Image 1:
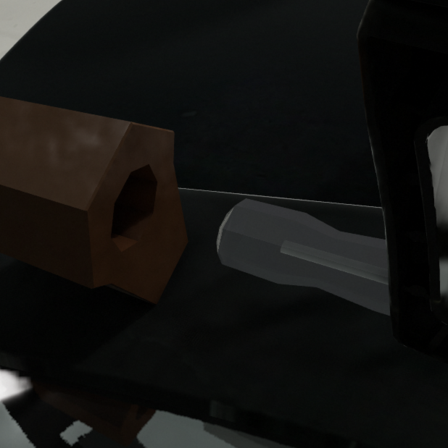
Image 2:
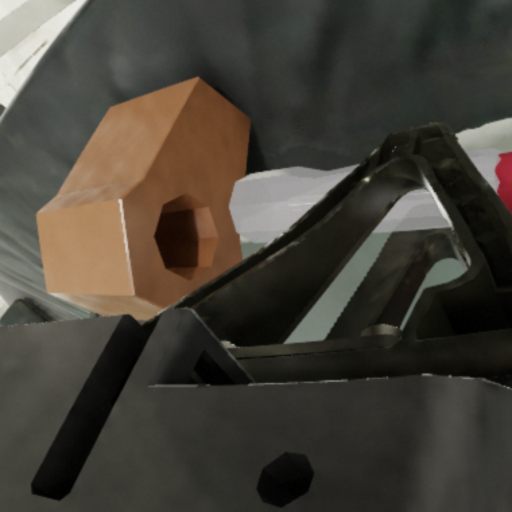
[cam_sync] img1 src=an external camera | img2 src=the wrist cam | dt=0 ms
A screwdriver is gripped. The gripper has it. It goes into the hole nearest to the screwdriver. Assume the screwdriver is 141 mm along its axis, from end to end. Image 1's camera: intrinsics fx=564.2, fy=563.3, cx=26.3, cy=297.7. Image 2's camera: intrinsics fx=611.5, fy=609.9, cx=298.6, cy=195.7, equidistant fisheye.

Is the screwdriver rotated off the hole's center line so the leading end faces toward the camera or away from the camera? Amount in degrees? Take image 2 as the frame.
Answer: Toward, 1°
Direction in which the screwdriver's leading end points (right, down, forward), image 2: [-0.80, 0.08, 0.59]
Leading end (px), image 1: (226, 229)
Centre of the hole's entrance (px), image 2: (187, 236)
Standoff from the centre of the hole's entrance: 22.7 mm
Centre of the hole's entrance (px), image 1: (134, 208)
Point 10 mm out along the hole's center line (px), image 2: (214, 234)
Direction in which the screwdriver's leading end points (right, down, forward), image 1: [-0.75, -0.35, 0.56]
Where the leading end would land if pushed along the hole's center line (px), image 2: (183, 216)
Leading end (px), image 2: (246, 208)
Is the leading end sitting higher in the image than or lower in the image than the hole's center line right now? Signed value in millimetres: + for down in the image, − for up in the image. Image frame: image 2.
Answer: -5.6
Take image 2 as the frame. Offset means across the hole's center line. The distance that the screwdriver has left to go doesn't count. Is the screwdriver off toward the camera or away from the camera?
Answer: toward the camera
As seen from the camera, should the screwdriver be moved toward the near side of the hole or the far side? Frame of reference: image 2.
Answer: far
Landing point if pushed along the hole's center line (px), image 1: (145, 206)
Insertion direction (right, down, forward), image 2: [-0.80, 0.10, 0.60]
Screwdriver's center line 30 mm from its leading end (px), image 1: (357, 268)
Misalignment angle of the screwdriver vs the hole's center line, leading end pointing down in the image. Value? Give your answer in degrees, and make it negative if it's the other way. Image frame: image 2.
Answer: -1
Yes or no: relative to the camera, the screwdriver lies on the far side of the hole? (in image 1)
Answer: Yes
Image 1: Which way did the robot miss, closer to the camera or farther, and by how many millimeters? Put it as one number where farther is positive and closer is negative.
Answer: +5.5 mm
